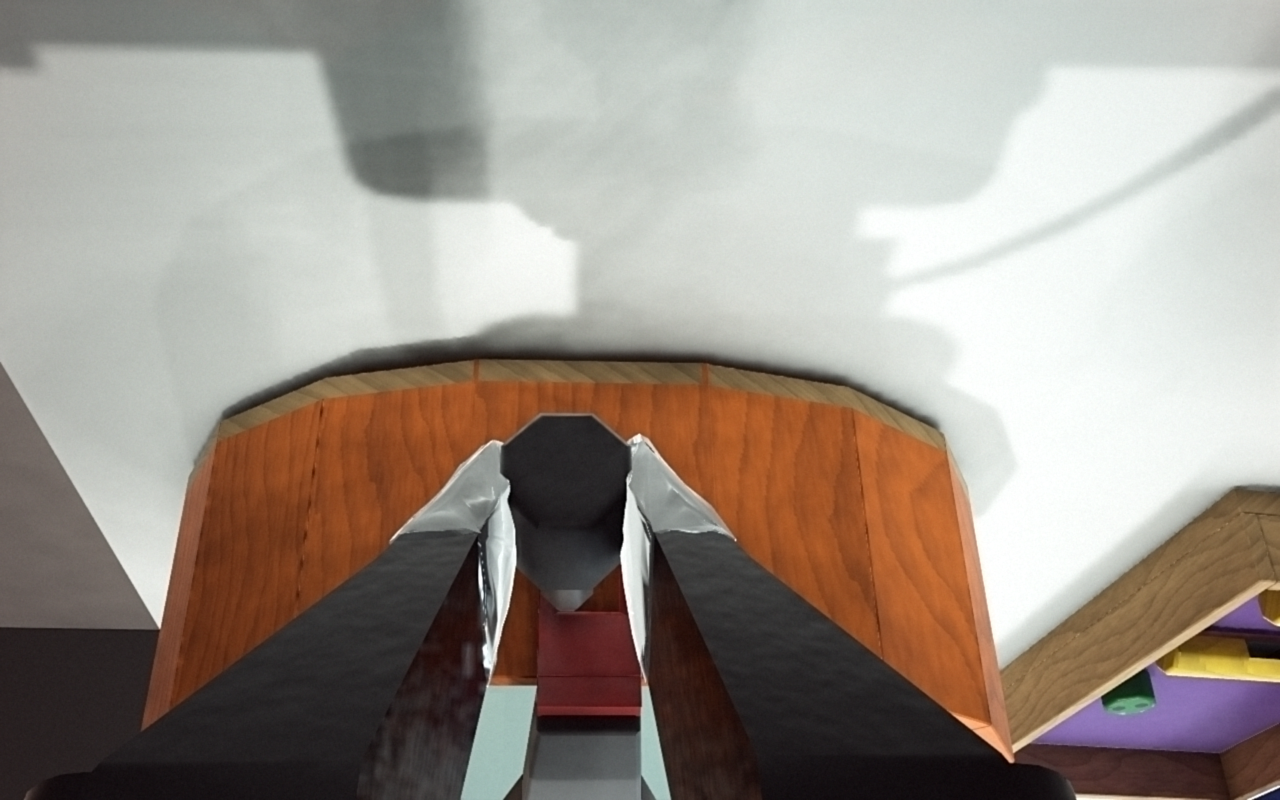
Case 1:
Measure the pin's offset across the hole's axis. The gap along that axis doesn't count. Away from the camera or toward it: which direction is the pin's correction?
Away from the camera.
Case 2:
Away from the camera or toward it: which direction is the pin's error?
Toward the camera.
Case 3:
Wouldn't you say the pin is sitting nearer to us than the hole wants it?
Yes
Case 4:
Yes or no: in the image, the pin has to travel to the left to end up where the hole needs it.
No
